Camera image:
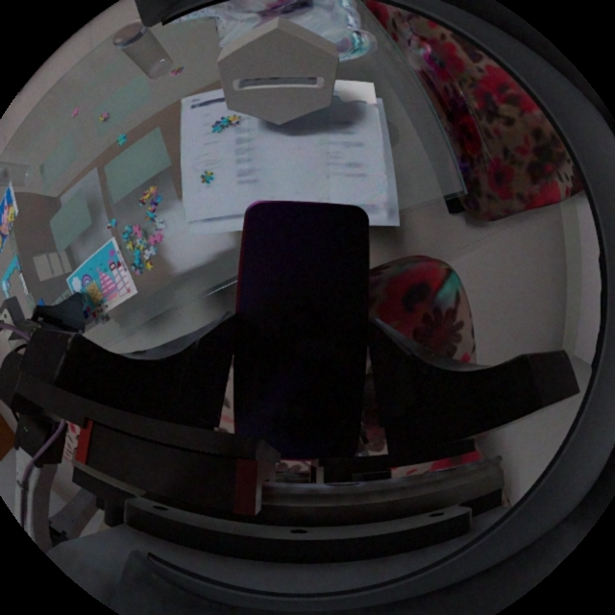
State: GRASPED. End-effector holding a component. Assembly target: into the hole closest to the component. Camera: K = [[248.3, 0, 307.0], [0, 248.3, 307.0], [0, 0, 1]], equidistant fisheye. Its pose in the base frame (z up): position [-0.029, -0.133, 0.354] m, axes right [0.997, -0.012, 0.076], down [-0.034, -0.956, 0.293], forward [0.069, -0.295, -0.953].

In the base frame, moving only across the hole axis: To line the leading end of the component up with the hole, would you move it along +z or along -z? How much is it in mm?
9.5 mm -z
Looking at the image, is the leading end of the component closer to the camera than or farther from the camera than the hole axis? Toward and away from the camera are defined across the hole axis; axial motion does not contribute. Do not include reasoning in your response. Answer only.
Closer
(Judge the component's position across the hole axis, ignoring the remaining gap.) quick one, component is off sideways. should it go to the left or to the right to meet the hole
to the left
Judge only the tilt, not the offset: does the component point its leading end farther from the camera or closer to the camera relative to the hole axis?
Closer
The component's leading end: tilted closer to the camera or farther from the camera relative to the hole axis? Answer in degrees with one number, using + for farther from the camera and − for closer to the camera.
-4
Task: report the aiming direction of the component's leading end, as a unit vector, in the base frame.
[0.09, 0.93, -0.35]
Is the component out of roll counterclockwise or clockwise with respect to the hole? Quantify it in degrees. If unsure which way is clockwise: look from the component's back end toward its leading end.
2° counterclockwise
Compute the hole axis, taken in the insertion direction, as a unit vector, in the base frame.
[0.00, 0.91, -0.41]
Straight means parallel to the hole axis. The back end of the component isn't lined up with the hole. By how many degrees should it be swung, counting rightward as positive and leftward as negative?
+5°
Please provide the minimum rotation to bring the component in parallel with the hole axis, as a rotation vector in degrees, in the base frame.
[-4, 2, 5]
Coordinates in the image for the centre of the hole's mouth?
[278, 82]
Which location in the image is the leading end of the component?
[307, 203]
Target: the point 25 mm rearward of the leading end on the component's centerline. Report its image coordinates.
[306, 237]
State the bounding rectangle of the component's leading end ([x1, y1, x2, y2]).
[256, 199, 360, 209]
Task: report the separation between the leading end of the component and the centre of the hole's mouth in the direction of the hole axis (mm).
171.7
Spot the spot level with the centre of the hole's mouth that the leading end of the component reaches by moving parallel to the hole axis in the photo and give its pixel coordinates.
[300, 74]
